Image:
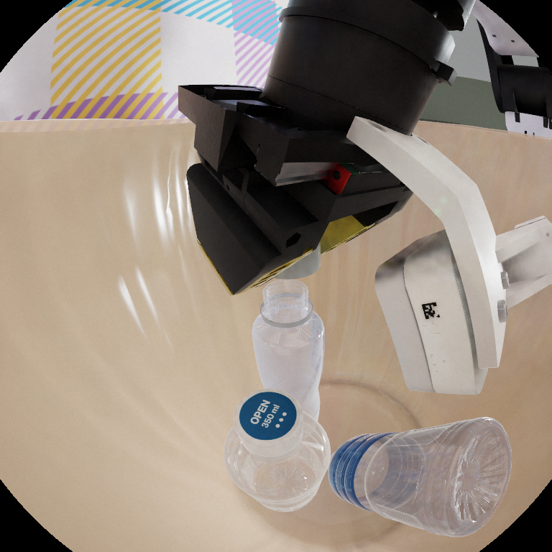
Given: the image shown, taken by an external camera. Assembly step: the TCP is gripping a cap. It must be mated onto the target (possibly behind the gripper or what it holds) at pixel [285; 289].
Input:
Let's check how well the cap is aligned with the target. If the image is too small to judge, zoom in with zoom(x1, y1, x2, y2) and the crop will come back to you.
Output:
zoom(230, 220, 350, 340)
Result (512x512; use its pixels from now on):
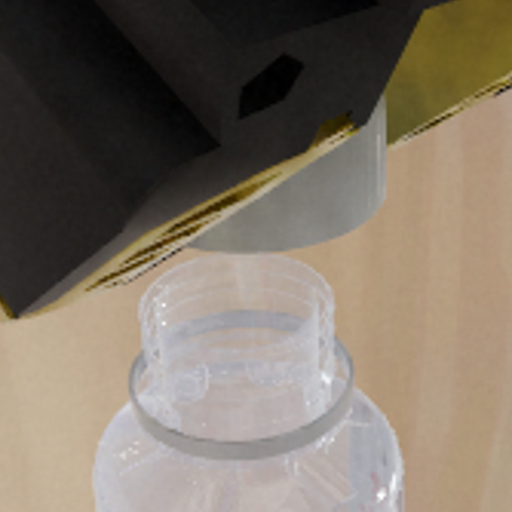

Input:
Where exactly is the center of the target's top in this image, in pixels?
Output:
(235, 297)

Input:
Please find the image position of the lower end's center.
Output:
(254, 189)

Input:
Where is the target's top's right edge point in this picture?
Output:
(334, 291)

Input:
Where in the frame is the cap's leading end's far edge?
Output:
(249, 138)

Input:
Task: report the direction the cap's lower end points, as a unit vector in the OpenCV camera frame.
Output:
[0.07, 0.88, 0.48]

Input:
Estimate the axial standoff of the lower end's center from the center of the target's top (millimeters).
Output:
19.2 mm

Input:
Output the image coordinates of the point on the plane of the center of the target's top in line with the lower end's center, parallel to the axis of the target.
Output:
(261, 311)

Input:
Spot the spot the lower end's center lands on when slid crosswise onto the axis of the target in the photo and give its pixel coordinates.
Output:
(227, 178)

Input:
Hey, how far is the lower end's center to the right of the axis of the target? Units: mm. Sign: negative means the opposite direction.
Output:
3.6

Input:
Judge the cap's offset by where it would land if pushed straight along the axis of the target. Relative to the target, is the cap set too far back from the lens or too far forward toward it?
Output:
Too far forward toward the lens, 4.0 mm.

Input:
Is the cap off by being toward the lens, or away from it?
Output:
Toward the lens, 4.0 mm.
